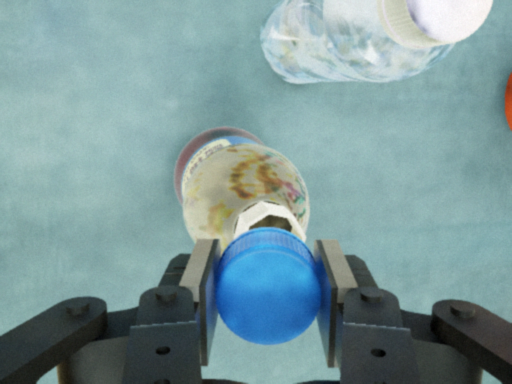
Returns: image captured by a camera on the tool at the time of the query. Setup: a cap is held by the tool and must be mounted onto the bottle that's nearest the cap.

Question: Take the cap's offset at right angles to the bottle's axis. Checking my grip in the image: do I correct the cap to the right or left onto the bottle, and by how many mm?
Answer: Right, 8.4 mm

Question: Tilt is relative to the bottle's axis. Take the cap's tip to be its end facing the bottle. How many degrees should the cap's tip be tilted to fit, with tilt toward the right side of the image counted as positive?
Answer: -11°

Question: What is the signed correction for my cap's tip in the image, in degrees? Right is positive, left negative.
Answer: -11°
